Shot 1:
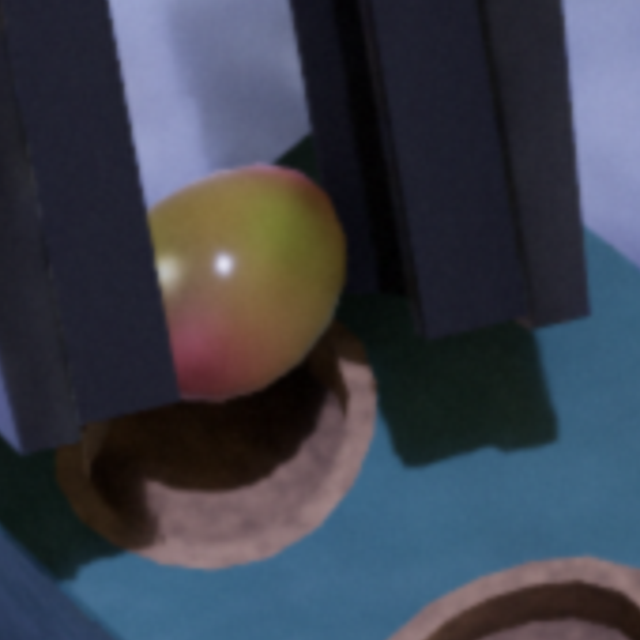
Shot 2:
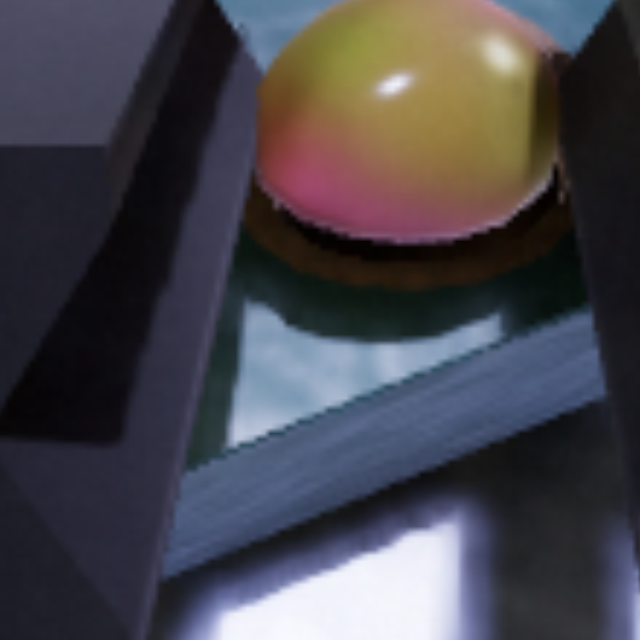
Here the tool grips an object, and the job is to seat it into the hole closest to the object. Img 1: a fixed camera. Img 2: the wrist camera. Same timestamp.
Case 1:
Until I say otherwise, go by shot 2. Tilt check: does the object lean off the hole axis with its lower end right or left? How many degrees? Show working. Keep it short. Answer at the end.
Lower end at (397, 138)
10 mm back along its center line: (441, 61)
If it were straight, that would be at (415, 68)
The difference has a component of 23.2 px right
At about 17.04 px/mm, that's 23.2 / 17.04 = 1.4 mm
Its tail end leans asin(1.4 / 10) = 8° that way, so its lower end points left
Answer: left, 8 degrees

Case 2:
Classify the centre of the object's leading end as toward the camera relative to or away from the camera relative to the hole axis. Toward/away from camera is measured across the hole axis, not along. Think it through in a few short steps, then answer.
Shot 2: lower end at (397, 138), hole at (420, 146)
Shot 1: lower end at (227, 293), hole at (218, 425)
Let g be the gap along the axis, d the offset away from shot 2's camera, and s the offset to the right in shot 2
s ≈ -1.6 mm
In shot 2 it looks 0.1 mm out along the axis: 0.42 g + 0.91 d + 0.01 s = 0.1
In shot 1 it looks 10.0 mm out along the axis: 0.52 g - 0.86 d - 0.03 s = 10.0
Solving: g = 11.0 mm, d = -4.9 mm
Answer: toward

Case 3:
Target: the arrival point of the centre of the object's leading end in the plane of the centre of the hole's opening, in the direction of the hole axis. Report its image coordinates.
(379, 204)

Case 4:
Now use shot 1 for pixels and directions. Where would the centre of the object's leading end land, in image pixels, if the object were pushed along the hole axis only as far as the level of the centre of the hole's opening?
(232, 369)

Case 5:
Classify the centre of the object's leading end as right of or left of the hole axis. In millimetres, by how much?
right, 1.4 mm
